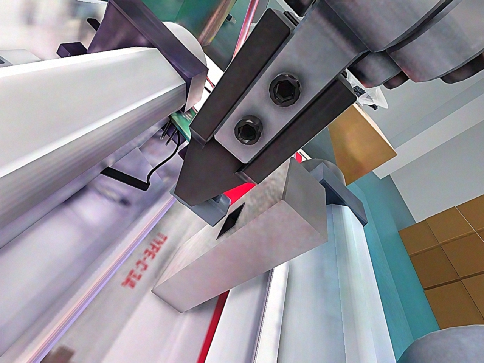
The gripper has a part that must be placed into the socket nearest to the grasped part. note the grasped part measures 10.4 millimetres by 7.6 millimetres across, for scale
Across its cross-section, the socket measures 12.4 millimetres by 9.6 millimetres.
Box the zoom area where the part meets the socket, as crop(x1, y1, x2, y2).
crop(160, 180, 260, 280)
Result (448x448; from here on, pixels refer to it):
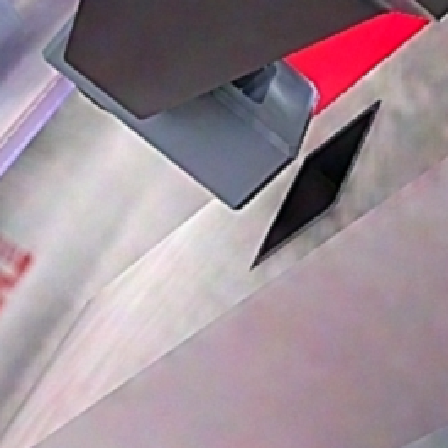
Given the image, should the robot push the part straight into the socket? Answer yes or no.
No. Twist the part 9° clockwise, as seen from its rear end. Then push it straight in.
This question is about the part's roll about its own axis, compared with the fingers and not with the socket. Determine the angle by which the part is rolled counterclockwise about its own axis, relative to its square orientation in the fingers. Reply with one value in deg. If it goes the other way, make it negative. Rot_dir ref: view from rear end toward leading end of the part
+11
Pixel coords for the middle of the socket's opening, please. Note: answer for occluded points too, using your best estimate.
(318, 180)
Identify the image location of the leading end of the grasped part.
(283, 149)
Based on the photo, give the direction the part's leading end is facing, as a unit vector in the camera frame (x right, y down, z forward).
[0.74, 0.64, 0.19]
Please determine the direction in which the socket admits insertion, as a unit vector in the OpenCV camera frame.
[0.73, 0.66, 0.18]
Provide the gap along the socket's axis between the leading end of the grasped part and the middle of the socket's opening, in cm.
0.4
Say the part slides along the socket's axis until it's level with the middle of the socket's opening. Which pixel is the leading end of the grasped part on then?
(318, 180)
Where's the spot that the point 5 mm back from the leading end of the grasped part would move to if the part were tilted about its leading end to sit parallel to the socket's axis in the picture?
(236, 110)
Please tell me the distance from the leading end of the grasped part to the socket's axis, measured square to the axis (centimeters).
0.0
